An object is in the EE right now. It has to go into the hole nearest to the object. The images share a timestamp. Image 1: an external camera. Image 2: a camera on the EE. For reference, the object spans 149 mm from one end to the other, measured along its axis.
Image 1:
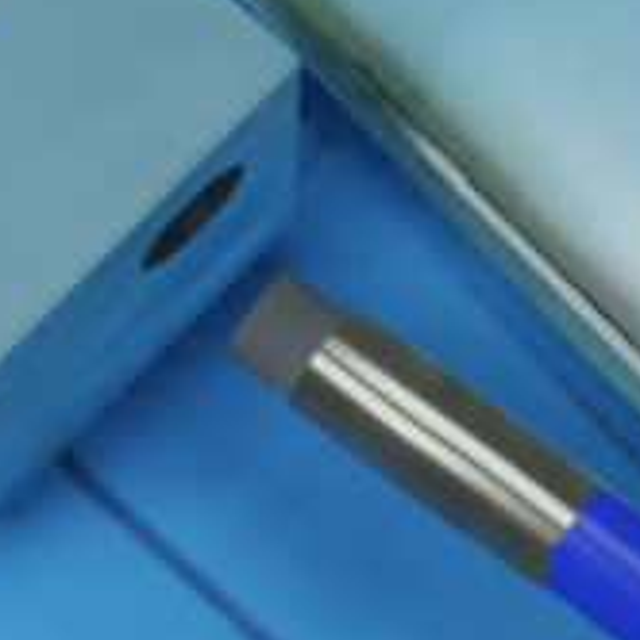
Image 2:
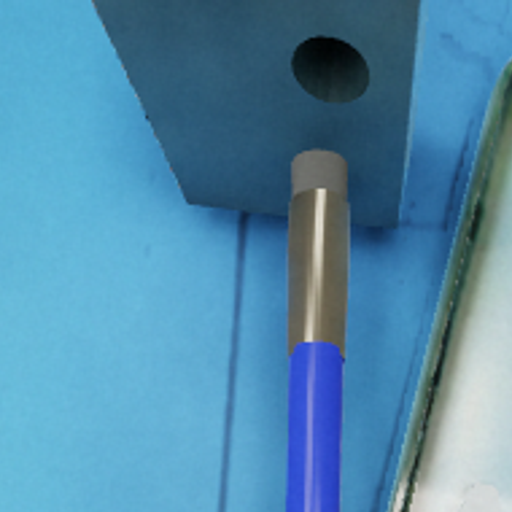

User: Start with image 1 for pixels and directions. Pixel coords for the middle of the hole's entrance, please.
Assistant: [192, 218]
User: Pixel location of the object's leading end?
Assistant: [256, 311]
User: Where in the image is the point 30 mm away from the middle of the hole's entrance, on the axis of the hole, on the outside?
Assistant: [506, 509]
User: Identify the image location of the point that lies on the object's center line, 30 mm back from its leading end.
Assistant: [598, 555]
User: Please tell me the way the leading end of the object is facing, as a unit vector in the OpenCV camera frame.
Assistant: [-0.78, -0.56, 0.28]
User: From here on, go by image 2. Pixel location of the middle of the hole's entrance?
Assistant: [330, 72]
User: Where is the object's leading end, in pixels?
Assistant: [320, 165]
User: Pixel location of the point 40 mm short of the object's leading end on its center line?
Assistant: [314, 440]
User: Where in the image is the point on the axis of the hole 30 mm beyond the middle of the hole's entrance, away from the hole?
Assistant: [299, 306]
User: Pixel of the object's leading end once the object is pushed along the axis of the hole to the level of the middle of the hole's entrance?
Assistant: [327, 112]
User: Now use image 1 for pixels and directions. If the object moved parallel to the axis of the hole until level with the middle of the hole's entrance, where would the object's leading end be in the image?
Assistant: [188, 247]
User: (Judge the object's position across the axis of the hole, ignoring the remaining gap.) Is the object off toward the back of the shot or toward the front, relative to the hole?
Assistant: Toward the back
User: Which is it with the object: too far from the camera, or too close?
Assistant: Too far from the camera, 6.4 mm.
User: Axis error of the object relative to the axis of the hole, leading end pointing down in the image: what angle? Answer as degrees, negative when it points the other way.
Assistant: 8
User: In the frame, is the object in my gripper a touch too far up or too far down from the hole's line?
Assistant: down
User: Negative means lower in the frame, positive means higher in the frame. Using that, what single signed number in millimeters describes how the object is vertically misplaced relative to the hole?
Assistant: -1.8 mm
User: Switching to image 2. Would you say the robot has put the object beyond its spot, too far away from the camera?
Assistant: Yes
